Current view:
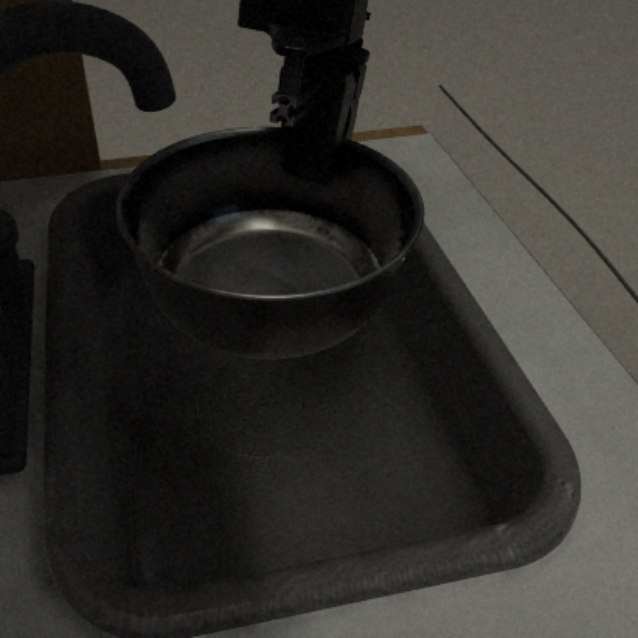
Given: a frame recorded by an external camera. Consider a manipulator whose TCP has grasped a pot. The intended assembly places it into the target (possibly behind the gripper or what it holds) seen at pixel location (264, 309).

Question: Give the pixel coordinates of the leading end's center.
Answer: (268, 289)

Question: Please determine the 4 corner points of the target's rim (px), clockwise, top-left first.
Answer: (66, 187), (363, 153), (590, 510), (71, 613)

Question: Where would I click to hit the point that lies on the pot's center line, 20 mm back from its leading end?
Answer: (268, 252)

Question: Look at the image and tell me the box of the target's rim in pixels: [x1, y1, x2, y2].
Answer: [66, 153, 590, 613]

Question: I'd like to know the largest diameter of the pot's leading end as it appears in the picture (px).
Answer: 198

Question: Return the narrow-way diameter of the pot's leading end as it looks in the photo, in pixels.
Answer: 129

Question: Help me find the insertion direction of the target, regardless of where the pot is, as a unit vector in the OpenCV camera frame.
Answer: [0.01, 0.74, 0.67]

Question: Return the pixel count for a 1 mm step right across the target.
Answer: 2.4

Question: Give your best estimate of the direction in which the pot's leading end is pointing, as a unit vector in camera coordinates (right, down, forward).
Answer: [0.02, 0.75, 0.67]

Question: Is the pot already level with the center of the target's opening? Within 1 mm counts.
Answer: Yes

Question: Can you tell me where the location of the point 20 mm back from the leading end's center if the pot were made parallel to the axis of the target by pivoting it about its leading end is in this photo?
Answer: (269, 252)

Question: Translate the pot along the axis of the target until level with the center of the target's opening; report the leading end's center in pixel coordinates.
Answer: (268, 289)

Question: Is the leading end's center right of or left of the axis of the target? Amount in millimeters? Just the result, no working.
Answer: 1.7 mm right

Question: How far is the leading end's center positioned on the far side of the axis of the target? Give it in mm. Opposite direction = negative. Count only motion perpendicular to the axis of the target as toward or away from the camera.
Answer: 12.5

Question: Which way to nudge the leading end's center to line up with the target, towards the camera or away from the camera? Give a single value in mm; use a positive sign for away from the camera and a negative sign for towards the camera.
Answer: -12.5
